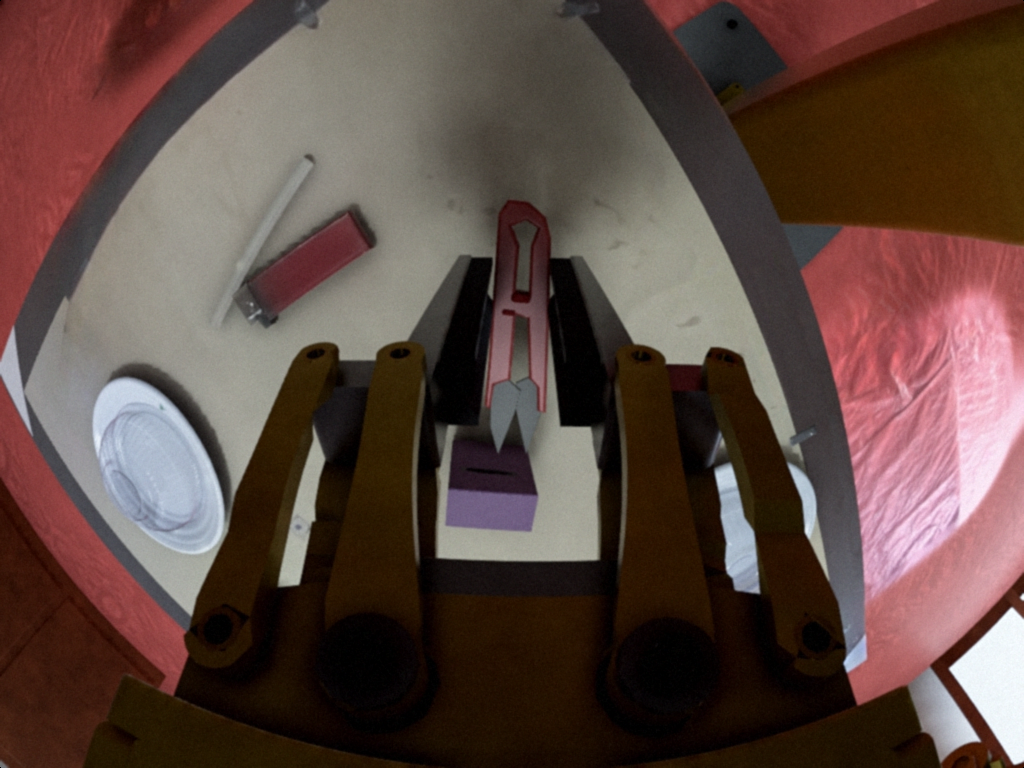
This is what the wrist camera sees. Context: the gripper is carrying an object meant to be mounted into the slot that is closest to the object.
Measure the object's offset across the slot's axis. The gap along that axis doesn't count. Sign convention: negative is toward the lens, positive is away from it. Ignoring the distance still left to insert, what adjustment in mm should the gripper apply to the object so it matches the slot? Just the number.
3.4

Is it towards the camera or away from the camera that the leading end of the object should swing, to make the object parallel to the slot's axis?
Towards

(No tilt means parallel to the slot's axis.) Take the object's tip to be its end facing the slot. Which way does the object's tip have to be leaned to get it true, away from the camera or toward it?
Toward

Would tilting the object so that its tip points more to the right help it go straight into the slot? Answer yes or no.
no

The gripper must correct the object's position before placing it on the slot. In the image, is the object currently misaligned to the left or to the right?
To the right

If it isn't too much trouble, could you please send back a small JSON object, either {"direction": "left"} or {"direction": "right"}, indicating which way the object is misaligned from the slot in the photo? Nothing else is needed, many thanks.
{"direction": "right"}

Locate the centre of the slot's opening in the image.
[488, 471]

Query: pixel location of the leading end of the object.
[512, 453]

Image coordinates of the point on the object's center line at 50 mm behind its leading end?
[518, 346]

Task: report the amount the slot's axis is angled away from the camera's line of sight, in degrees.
59°

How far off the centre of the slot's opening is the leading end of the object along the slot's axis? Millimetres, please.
12.5 mm

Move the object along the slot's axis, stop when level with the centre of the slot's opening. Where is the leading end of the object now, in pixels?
[508, 478]
